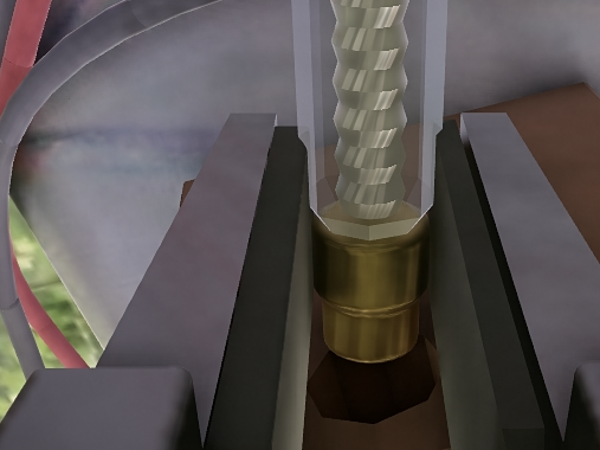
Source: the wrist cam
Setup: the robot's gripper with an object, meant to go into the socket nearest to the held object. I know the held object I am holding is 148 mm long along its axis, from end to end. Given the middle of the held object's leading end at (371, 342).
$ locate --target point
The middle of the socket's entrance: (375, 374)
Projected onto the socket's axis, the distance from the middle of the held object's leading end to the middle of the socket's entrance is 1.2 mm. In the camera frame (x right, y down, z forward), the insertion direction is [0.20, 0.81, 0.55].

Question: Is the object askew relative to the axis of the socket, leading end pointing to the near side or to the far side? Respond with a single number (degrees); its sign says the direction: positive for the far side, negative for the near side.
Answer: -1.4
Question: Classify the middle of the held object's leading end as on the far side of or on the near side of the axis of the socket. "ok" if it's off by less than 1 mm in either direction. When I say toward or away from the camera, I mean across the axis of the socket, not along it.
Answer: far side
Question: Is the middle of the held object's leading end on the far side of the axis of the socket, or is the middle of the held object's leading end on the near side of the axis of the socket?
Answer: far side
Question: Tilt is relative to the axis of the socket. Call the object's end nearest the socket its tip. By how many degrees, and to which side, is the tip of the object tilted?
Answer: 12.7° to the left
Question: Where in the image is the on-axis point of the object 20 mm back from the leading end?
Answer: (369, 147)
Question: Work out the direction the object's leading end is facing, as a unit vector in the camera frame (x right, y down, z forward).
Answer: [-0.01, 0.86, 0.50]
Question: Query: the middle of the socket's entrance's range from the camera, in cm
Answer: 8.0 cm
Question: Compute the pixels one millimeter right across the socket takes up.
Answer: 10.6
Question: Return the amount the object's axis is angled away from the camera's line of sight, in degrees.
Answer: 56.3
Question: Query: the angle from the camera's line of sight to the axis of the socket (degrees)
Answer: 51.7
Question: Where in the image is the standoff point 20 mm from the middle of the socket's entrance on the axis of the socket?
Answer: (322, 188)
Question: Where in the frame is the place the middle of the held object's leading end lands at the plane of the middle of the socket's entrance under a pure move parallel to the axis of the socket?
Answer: (373, 352)
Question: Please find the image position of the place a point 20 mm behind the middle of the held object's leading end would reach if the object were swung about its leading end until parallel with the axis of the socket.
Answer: (319, 157)
